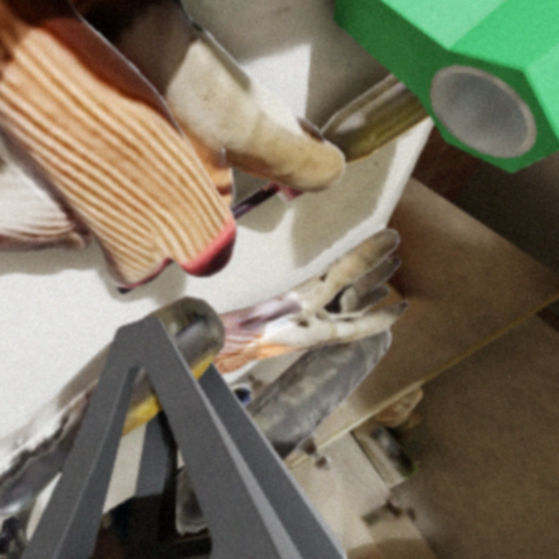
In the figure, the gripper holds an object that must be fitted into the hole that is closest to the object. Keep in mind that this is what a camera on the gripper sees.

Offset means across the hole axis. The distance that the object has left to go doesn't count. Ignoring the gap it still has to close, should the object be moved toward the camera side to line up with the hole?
No
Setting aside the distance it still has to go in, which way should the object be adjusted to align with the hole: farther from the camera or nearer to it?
Farther
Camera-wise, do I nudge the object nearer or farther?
farther
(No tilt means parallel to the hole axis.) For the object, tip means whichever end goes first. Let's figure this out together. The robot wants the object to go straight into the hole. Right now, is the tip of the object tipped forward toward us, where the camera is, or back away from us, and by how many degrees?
Back away from us, 10 degrees.
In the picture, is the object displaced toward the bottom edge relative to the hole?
No
